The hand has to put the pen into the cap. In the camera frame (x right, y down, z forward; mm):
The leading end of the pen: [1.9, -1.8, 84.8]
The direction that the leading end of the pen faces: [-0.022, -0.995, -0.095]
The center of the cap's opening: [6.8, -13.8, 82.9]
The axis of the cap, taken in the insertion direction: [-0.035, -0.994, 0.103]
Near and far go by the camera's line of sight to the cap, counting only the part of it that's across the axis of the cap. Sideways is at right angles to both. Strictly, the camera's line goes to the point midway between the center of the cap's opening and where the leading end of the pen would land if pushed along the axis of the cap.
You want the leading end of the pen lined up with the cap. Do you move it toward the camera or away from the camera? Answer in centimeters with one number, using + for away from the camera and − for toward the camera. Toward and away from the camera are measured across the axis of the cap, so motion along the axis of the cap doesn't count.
-0.28
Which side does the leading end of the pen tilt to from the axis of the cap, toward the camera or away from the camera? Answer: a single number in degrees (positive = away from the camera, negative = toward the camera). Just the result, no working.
-11
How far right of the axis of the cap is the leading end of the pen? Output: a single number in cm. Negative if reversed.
-0.55
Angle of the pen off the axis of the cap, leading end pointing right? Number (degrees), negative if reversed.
+1
